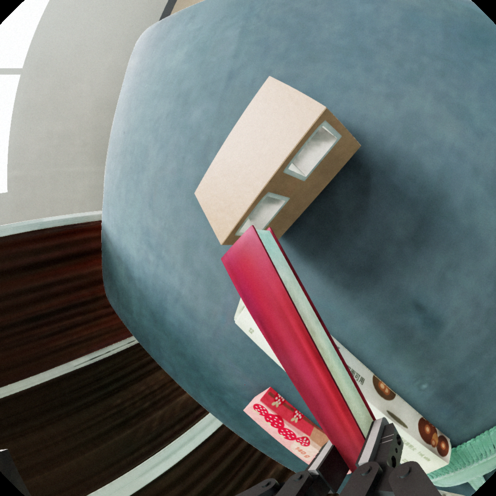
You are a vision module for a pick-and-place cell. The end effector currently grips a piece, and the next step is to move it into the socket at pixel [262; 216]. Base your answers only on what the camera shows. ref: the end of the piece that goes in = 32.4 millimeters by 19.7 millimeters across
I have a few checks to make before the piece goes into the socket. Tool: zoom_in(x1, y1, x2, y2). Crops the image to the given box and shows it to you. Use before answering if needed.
zoom_in(100, 130, 390, 420)
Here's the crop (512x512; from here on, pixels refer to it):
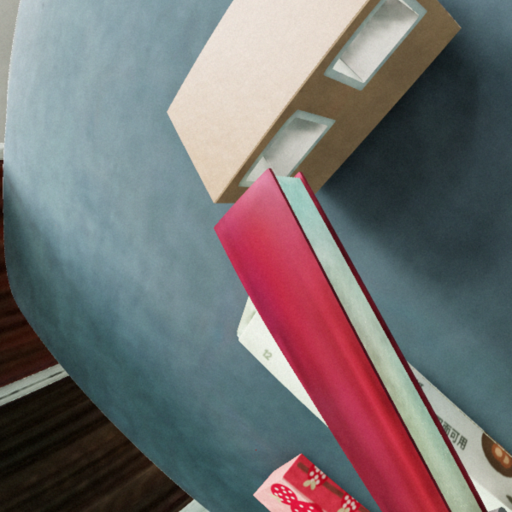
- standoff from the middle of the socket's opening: 18.6 mm
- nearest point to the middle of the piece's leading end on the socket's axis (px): (310, 186)
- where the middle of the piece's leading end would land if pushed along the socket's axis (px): (234, 162)
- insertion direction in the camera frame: [-0.46, -0.76, 0.46]
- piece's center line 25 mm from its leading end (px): (291, 259)
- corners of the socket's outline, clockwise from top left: (293, 116), (328, 125), (280, 183), (244, 180)
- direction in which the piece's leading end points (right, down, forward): [-0.47, -0.79, 0.40]
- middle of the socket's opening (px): (286, 153)
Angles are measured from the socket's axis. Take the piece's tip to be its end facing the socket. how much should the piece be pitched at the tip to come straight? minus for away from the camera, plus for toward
-3°
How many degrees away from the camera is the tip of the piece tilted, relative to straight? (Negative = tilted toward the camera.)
-3°
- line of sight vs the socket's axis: 58°
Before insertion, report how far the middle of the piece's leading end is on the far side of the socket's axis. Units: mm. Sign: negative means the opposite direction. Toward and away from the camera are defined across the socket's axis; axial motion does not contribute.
-14.6
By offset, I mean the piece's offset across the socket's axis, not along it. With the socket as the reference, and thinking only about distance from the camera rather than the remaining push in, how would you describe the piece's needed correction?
Further from the camera
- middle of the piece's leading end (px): (256, 199)
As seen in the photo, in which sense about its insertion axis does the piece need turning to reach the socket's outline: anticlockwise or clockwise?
anticlockwise
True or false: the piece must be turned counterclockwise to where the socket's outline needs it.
True
